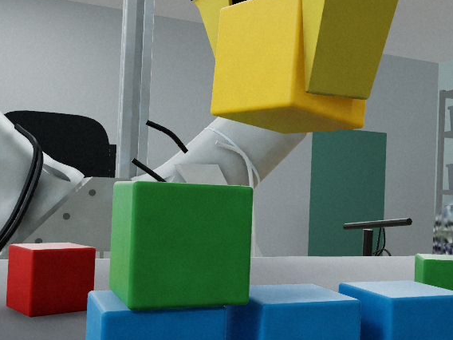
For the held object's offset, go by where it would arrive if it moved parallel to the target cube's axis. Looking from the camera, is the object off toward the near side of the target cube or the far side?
Near side
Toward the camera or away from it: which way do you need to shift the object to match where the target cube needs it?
Away
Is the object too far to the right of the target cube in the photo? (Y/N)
N
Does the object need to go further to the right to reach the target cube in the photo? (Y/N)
Y
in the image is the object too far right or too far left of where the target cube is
too far left
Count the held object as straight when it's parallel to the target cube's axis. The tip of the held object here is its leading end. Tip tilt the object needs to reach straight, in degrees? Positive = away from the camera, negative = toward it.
+3°
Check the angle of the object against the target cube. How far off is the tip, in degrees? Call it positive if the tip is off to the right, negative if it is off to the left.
-3°
